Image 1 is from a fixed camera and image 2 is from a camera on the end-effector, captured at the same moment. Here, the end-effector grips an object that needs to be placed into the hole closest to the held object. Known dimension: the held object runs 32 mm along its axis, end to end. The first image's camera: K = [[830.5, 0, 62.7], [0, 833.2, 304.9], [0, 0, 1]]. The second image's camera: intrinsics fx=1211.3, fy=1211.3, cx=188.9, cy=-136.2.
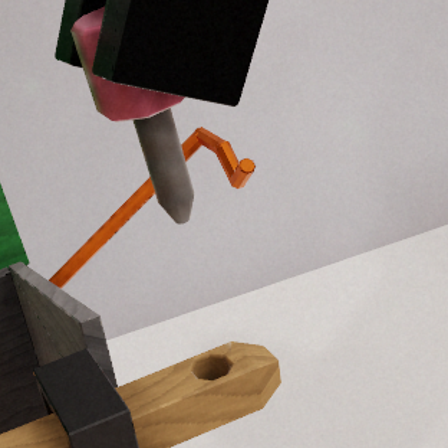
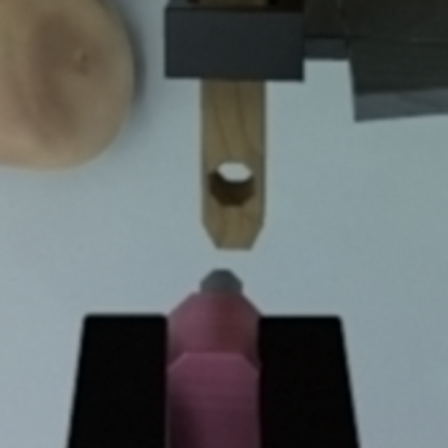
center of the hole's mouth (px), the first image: (211, 366)
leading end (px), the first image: (183, 221)
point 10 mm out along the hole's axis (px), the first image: (202, 316)
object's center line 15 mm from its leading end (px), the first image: (155, 128)
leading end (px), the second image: (222, 276)
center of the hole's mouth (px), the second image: (232, 184)
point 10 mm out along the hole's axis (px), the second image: (227, 215)
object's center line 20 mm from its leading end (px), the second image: (216, 355)
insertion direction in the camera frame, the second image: [0.10, -0.16, 0.98]
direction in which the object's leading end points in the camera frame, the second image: [0.06, -0.07, 1.00]
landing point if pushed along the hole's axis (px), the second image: (236, 183)
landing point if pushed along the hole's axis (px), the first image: (208, 365)
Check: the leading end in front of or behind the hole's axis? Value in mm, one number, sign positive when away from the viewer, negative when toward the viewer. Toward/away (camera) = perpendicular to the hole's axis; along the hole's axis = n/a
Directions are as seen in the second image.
-0.3
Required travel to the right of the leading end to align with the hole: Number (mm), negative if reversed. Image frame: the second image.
-0.5
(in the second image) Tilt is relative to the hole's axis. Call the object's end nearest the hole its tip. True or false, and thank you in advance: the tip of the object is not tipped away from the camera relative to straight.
False
